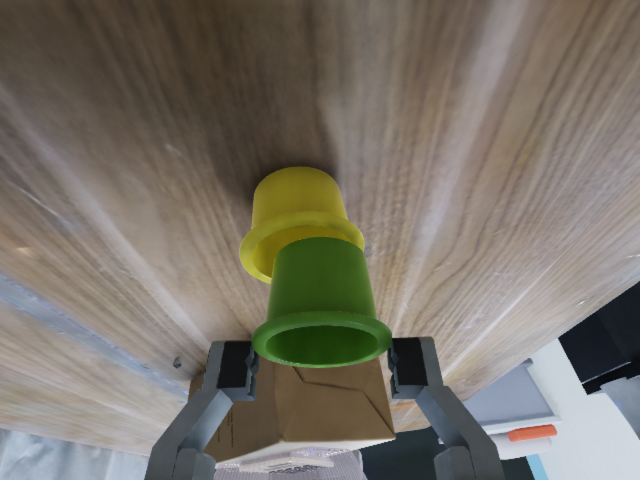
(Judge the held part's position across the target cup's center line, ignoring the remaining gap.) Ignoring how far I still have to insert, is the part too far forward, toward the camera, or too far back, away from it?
It's too far forward.
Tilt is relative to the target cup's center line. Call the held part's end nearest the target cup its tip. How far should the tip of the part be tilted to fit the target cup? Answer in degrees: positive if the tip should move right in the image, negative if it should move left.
-5°
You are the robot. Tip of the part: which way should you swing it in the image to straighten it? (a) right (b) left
b
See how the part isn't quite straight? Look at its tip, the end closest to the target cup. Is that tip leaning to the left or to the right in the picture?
Right
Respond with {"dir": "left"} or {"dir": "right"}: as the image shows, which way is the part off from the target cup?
{"dir": "right"}
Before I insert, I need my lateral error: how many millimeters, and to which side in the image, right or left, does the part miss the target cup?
7.0 mm, right
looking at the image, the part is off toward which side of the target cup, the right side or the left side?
the right side
